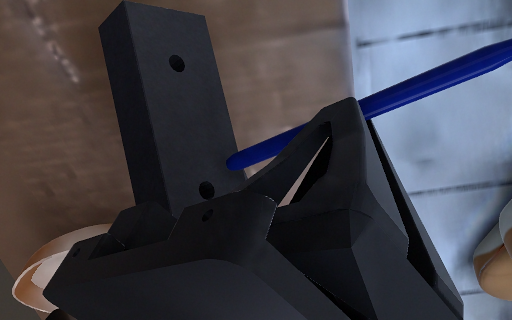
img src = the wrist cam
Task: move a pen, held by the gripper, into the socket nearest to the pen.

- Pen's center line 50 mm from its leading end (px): (321, 127)

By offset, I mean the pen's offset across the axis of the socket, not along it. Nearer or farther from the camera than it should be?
farther

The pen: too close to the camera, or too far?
Too far

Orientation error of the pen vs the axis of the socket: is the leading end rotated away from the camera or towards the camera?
Towards

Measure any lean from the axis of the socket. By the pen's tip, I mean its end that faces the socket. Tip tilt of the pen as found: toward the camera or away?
As found, the tip is tilted 7° toward the camera.
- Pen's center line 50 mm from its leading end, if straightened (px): (313, 130)
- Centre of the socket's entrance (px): (206, 190)
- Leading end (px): (230, 164)

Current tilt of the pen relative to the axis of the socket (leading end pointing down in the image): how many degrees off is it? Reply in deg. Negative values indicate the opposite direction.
0

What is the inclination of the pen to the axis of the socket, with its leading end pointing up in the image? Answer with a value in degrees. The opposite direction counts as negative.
0
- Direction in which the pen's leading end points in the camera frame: [-0.74, 0.30, 0.60]

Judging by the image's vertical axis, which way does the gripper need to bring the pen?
Down
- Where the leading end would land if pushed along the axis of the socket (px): (219, 169)
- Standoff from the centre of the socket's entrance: 8.3 mm
